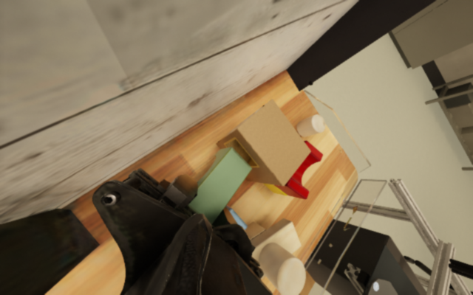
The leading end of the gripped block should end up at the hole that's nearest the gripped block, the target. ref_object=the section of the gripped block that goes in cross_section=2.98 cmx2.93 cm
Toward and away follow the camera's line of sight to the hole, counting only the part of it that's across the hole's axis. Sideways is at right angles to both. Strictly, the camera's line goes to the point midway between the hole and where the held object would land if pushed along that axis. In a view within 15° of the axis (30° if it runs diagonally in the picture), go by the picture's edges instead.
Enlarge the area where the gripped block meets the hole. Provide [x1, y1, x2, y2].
[150, 90, 290, 230]
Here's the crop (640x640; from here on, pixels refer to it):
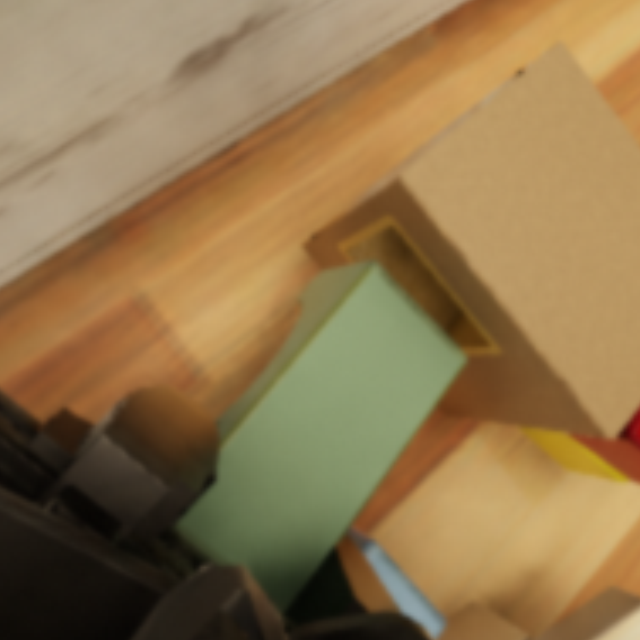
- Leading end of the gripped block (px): (393, 309)
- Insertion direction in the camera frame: [0.68, -0.63, 0.38]
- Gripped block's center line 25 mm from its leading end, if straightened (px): (309, 388)
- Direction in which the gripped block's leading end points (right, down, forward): [0.59, -0.71, 0.38]
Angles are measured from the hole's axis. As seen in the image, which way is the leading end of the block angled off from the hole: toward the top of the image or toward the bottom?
top
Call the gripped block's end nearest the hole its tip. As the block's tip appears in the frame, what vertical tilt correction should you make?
Tip tilted down
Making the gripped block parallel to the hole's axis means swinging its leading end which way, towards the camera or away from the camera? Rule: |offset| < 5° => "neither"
neither
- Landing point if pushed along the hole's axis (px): (414, 290)
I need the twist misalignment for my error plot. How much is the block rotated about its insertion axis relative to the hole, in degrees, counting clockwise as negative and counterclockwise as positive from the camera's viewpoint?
-6.4°
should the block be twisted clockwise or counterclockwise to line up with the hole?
counterclockwise
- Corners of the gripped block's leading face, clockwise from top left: (322, 268), (377, 256), (472, 356), (406, 352)
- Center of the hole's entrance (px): (412, 294)
